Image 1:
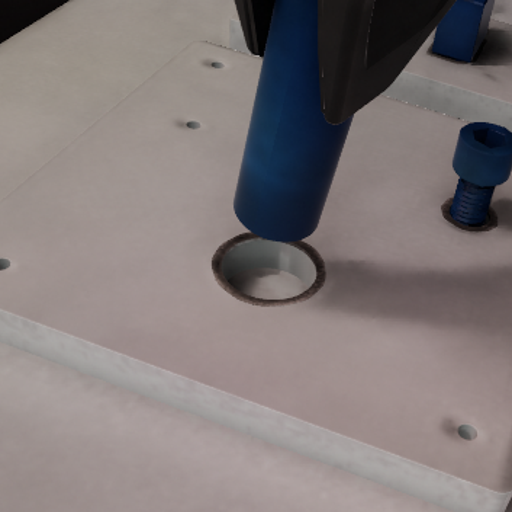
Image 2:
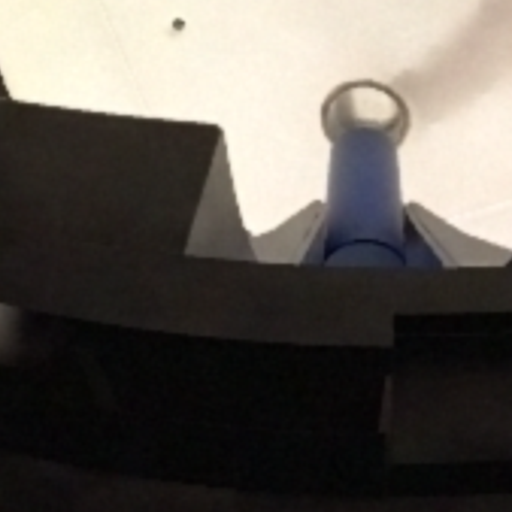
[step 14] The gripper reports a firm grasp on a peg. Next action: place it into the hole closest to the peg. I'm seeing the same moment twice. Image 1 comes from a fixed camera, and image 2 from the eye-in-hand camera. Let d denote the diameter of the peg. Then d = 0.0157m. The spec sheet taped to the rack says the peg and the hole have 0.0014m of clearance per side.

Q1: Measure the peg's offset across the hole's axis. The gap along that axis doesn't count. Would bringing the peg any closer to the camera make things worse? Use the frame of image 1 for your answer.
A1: Yes
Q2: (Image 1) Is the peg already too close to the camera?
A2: Yes
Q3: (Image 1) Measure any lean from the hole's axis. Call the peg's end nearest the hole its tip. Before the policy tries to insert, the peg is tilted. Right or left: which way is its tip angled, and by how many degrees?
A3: Left, 7 degrees
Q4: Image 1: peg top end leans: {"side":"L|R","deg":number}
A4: {"side":"R","deg":7}
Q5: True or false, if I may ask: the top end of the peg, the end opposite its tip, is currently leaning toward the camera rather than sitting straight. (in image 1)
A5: True
